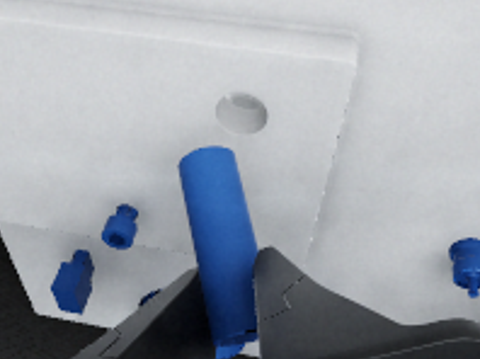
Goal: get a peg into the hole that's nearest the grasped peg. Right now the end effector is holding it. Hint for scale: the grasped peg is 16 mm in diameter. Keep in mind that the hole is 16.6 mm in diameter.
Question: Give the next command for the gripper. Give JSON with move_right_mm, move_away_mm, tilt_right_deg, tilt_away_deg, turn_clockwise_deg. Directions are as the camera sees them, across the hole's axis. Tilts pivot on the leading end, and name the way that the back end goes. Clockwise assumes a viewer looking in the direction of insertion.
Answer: {"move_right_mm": 6.4, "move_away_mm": 8.0, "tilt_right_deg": -25, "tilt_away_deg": -14, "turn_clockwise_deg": 0}
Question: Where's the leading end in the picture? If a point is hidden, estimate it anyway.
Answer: [206, 160]
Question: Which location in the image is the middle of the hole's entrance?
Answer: [241, 115]
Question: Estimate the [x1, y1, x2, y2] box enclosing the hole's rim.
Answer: [215, 93, 267, 135]
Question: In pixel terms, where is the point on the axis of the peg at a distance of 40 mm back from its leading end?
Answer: [237, 301]
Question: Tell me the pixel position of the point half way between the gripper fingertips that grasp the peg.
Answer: [239, 267]
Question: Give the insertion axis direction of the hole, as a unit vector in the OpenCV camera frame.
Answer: [0.21, -0.76, 0.61]
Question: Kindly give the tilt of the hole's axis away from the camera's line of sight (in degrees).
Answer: 40.2°
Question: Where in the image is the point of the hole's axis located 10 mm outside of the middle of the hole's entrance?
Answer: [235, 136]
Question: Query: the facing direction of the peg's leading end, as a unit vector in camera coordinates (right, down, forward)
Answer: [-0.19, -0.91, 0.36]
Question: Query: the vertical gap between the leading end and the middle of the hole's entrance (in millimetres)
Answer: 31.2 mm
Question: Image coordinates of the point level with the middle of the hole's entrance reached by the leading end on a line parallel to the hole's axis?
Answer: [226, 90]
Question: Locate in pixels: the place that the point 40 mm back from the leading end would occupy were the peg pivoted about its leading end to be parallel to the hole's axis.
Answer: [171, 281]
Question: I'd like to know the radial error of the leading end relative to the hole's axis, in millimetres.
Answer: 10.3 mm
